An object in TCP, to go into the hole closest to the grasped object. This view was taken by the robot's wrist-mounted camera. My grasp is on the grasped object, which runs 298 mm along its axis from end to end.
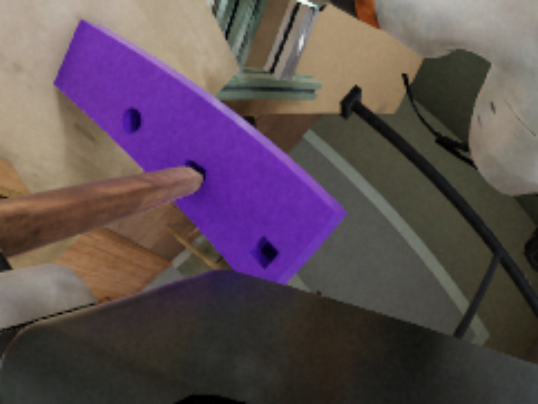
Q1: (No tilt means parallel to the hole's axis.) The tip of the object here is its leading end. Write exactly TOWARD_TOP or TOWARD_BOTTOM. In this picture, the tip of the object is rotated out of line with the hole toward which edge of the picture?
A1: TOWARD_TOP
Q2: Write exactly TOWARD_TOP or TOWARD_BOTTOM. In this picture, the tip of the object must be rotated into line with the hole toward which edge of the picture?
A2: TOWARD_BOTTOM
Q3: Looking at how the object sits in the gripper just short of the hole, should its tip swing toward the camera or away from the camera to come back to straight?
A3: Its tip should swing 17° toward the camera.
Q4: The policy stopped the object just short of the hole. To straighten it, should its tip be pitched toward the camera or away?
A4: Its tip should be pitched toward the camera.
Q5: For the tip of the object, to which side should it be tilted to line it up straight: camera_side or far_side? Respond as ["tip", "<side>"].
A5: ["tip", "camera_side"]
